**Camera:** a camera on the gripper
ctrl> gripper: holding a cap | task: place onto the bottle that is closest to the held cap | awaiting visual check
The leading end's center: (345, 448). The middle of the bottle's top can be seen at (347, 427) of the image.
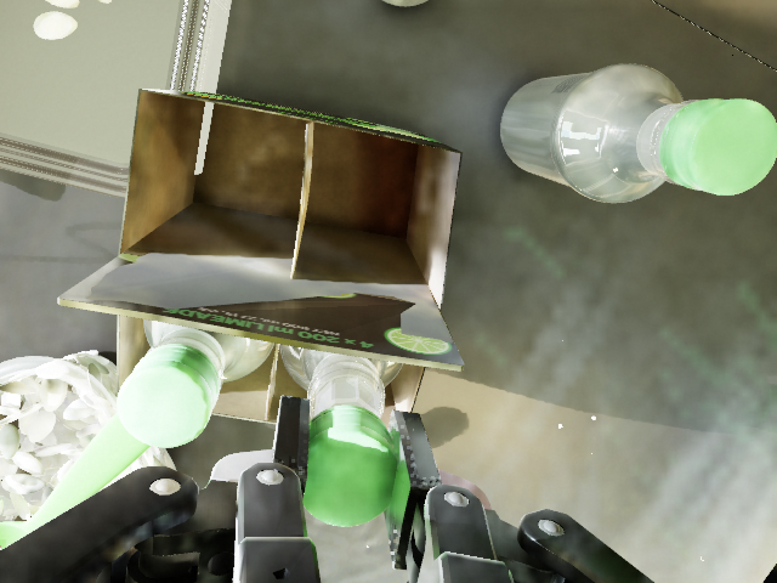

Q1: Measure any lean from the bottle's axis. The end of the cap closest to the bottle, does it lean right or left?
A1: It leans left.

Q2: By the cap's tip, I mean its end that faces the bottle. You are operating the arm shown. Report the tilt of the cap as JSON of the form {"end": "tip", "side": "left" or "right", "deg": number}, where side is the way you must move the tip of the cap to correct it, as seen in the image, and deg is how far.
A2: {"end": "tip", "side": "right", "deg": 1.9}

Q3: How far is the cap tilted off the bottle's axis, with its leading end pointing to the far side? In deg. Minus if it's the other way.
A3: 4.9

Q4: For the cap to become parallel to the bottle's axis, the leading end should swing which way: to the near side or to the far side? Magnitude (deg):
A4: 4.9 degrees to the near side
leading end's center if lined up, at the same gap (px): (348, 455)
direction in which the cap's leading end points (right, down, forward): [-0.11, -0.21, 0.97]
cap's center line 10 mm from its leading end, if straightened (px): (345, 469)
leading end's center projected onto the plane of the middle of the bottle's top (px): (344, 421)
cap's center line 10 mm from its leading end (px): (346, 466)

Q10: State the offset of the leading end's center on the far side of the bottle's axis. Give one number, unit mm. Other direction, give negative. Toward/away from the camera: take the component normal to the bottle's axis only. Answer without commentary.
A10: -2.1
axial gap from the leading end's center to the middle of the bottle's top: 14.8 mm
